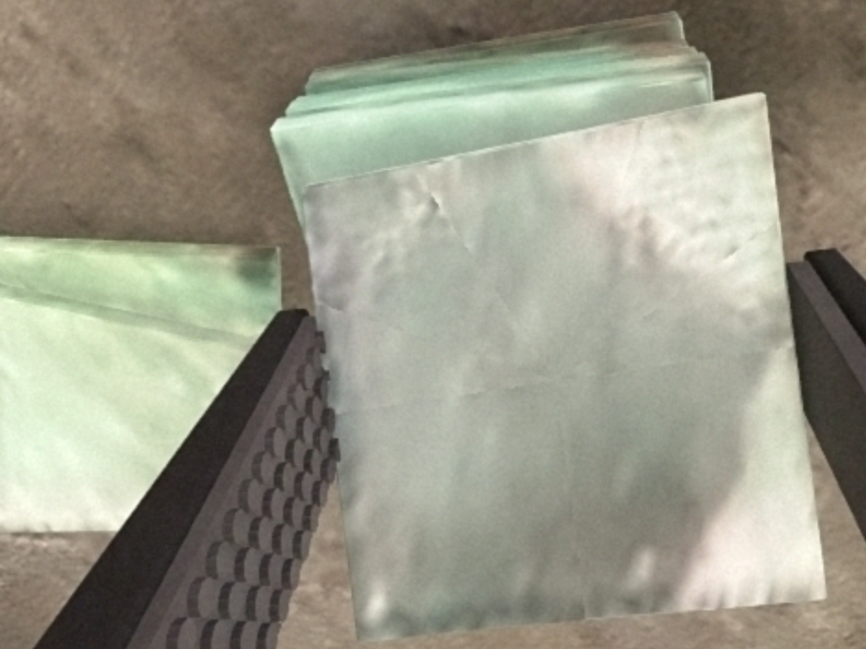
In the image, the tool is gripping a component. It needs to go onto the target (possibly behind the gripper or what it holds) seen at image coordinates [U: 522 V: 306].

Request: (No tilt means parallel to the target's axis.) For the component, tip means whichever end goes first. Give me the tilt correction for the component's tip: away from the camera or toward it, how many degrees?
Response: Toward the camera, 21.2°
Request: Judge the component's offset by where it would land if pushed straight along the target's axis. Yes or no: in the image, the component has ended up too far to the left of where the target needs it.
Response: No
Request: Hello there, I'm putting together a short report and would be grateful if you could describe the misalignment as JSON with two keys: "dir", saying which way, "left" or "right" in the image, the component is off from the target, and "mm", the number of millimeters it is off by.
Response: {"dir": "right", "mm": 4.7}
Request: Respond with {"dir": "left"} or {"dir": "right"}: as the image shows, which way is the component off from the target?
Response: {"dir": "right"}
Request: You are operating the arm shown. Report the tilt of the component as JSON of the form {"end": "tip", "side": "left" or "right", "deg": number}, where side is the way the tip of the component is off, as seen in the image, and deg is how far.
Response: {"end": "tip", "side": "right", "deg": 2.6}
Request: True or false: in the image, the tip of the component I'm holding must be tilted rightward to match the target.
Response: False
